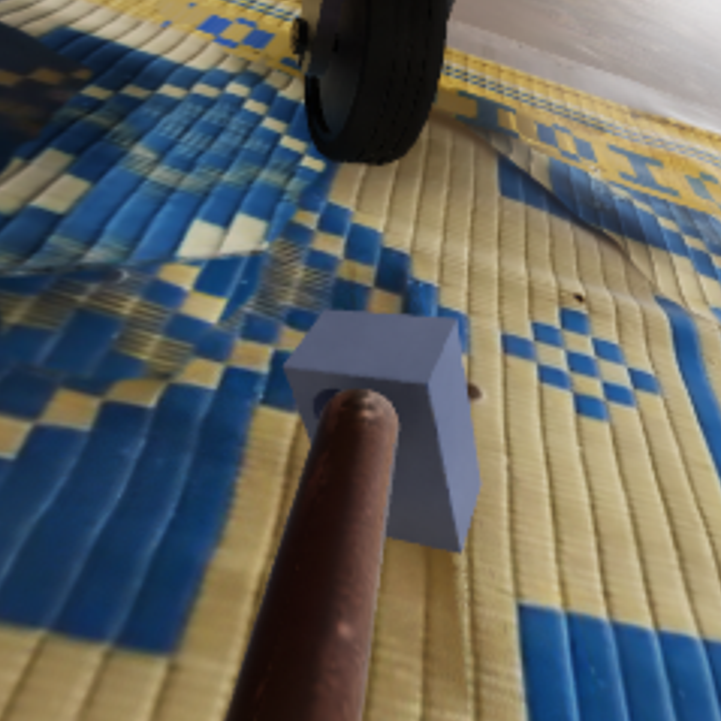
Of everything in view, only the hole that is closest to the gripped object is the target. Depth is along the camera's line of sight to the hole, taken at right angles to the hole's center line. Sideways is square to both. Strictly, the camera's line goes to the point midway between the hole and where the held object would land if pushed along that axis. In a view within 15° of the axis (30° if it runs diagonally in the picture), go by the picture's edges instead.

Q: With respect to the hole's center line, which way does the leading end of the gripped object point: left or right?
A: Left

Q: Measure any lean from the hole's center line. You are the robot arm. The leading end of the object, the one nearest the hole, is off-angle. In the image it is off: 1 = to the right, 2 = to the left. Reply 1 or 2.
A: 2

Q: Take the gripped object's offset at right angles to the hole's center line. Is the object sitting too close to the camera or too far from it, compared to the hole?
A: Too close

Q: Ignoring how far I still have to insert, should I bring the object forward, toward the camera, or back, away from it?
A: I should bring it back.

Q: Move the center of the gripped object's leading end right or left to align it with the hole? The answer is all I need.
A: Left

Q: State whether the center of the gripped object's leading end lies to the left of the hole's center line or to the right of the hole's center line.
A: Right

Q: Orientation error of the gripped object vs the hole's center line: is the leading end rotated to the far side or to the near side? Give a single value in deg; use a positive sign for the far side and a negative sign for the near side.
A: 13.3

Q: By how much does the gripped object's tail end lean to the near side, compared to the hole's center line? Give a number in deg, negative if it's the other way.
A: 13.3
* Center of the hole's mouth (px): (348, 417)
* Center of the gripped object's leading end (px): (360, 417)
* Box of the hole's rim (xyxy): [312, 388, 384, 445]
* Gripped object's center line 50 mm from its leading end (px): (325, 579)
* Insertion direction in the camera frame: [0.33, -0.55, 0.77]
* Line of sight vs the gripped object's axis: 41.0 degrees
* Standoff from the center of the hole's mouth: 1.33 cm
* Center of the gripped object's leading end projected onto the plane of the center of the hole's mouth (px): (378, 384)
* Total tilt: 16.9 degrees
